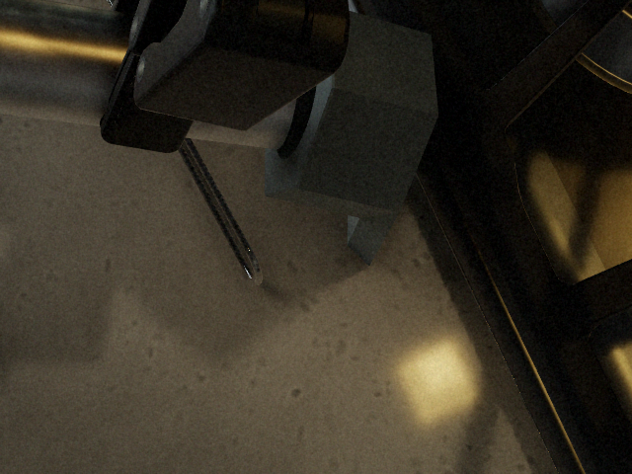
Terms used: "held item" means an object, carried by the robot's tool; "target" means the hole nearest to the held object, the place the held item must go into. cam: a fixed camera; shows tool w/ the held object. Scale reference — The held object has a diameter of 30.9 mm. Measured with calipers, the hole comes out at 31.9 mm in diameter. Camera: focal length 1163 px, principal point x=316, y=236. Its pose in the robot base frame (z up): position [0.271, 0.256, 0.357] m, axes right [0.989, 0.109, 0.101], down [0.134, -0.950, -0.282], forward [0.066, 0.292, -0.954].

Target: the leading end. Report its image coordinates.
x=283, y=94

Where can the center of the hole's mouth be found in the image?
x=296, y=103

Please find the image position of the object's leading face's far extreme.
x=271, y=91

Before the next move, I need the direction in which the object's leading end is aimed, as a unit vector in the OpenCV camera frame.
[0.95, 0.10, 0.28]

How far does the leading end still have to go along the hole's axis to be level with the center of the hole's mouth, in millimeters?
3.8 mm

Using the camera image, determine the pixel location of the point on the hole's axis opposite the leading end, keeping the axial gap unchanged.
x=283, y=100

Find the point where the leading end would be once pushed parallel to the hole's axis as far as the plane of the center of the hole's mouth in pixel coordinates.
x=296, y=97

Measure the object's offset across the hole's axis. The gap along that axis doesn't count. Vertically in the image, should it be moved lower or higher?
Lower

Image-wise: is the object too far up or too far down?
Too far up

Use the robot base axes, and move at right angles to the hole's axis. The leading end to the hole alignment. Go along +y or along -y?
-y

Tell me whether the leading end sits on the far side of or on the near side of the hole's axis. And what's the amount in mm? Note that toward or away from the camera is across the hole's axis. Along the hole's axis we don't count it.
1.3 mm to the far side

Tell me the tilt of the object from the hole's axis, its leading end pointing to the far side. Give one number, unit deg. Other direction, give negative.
-2

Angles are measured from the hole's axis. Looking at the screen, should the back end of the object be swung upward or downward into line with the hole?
upward

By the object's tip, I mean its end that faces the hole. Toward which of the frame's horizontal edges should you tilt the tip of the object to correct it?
Toward the bottom edge

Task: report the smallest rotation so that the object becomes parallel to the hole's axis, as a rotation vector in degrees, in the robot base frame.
[-1, 4, -5]

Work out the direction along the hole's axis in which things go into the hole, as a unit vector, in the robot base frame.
[0.96, 0.00, -0.27]

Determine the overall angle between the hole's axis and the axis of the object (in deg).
6
